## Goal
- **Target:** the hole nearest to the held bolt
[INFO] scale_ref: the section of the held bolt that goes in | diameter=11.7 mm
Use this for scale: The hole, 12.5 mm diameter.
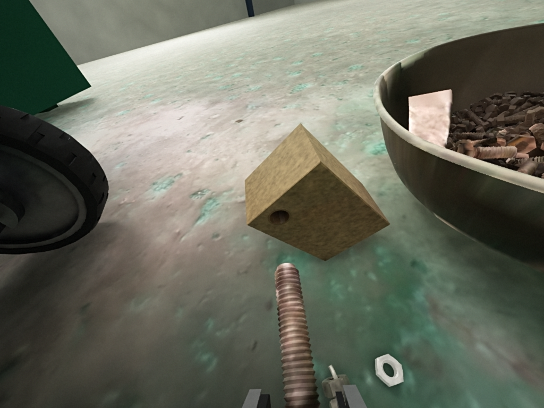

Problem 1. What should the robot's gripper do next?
Tilt the held bolt's back end 3 degrees right, pivoting on its leading end. Move the held bolt 1.7 mm right and 3.8 mm away from the camera. Then push it straight in.
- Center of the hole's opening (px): [279, 217]
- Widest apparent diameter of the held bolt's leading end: 20 px
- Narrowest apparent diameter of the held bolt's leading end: 10 px
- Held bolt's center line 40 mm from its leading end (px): [298, 374]
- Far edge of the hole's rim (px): [280, 223]
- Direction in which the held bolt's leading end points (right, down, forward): [-0.06, -0.70, 0.71]
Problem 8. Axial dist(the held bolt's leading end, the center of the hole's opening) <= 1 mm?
No
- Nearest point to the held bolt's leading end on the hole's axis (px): [290, 270]
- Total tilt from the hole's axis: 4 degrees
